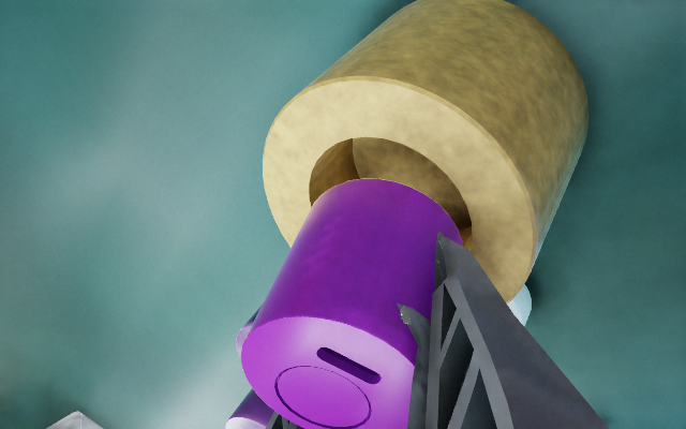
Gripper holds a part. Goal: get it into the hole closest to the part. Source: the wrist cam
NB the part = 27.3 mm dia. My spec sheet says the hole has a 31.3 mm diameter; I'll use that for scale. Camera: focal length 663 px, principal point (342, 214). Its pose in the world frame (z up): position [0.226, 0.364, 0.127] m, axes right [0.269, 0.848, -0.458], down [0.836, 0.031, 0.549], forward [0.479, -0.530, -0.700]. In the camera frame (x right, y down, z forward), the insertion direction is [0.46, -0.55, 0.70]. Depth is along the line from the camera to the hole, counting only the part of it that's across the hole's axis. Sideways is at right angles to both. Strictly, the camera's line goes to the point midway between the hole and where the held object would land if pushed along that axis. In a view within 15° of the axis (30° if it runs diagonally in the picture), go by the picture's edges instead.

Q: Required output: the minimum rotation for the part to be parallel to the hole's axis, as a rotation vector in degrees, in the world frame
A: [10, -5, 0]
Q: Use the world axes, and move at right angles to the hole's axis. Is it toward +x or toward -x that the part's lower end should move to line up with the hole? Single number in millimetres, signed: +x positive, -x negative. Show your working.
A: Move to the right ≈ -2.3 mm, along [0.68, 0.73, 0.00]
Move further from the camera ≈ -0.2 mm, along [0.73, -0.68, 0.00]
x: -2.3 × 0.68 + -0.2 × 0.73 = -1.7 mm
Answer: -1.7
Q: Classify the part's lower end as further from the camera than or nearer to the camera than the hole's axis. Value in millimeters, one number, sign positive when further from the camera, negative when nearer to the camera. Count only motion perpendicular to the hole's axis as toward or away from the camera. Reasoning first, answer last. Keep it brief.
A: Leading end at (383, 242), hole at (386, 216)
Gap along the axis ≈ 5.6 mm
Pushed straight in, it lands at (396, 224)
Its miss has a component of 0.7 px further from the camera
Scale that way ≈ 4.12 px/mm
Offset = 0.7 / 4.12 = 0.2 mm
Answer: 0.2
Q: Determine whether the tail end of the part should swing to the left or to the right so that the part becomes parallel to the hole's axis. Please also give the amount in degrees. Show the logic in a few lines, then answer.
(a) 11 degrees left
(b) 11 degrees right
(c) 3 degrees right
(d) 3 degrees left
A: Leading end at (383, 242)
30 mm back along its center line: (333, 385)
If it were straight, that would be at (293, 367)
The difference has a component of 42.1 px to the right
At about 7.28 px/mm, that's 42.1 / 7.28 = 5.8 mm
Its tail end leans asin(5.8 / 30) = 11° that way, so its leading end points to the left
Answer: a
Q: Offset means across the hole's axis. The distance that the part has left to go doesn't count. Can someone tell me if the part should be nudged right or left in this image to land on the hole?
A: It should be nudged left.
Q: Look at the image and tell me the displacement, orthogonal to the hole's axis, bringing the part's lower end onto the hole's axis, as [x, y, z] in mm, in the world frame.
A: [-1.7, -1.6, 0.0]
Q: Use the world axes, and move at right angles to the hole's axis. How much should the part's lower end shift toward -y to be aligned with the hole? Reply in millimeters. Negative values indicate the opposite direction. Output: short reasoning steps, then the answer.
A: Move to the right ≈ -2.3 mm, along [0.68, 0.73, 0.00]
Move further from the camera ≈ -0.2 mm, along [0.73, -0.68, 0.00]
y: -2.3 × 0.73 + -0.2 × -0.68 = -1.5 mm
Answer: 1.5
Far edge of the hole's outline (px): (351, 264)
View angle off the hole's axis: 43 degrees
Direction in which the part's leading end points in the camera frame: [0.27, -0.62, 0.73]
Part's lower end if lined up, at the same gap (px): (372, 234)
